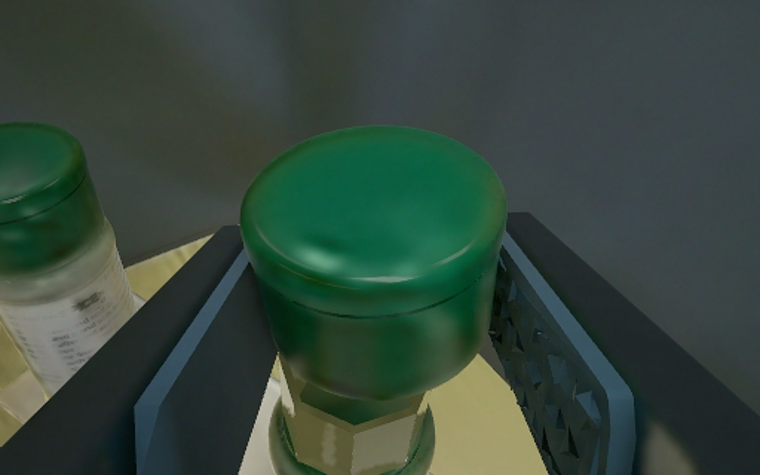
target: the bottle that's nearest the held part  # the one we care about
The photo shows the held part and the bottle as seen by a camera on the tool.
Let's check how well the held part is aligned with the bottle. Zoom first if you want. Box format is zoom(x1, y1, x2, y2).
zoom(180, 75, 580, 475)
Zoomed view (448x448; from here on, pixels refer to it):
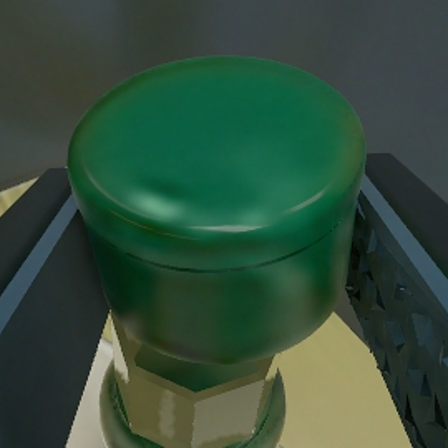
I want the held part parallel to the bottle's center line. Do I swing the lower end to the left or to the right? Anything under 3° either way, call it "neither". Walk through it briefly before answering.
Lower end at [224, 259]
20 mm back along its center line: [216, 148]
If it were straight, that would be at [235, 151]
The difference has a component of 19.8 px to the left
At about 8.34 px/mm, that's 19.8 / 8.34 = 2.4 mm
Its top leans asin(2.4 / 20) = 7° that way, so its lower end points to the right
So: left
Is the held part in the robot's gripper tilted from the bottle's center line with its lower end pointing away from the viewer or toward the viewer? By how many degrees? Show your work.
If it were straight, the held part would be seen about 40° from end-on
It's seen about 41° from end-on
Its top leans 41 - 40 = 1° away from the viewer, so its lower end points toward the viewer
So: toward, 1°
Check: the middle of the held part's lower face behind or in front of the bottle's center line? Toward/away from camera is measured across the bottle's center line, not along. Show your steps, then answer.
Lower end at [224, 259], bottle at [199, 317]
Gap along the axis ≈ 17.1 mm
Pushed straight on, it lands at [216, 327]
Its miss has a component of 8.4 px toward the viewer
Scale that way ≈ 5.3 px/mm
Offset = 8.4 / 5.3 = 1.6 mm
So: in front
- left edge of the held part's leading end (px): [104, 257]
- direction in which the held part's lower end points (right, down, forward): [0.05, 0.75, 0.66]
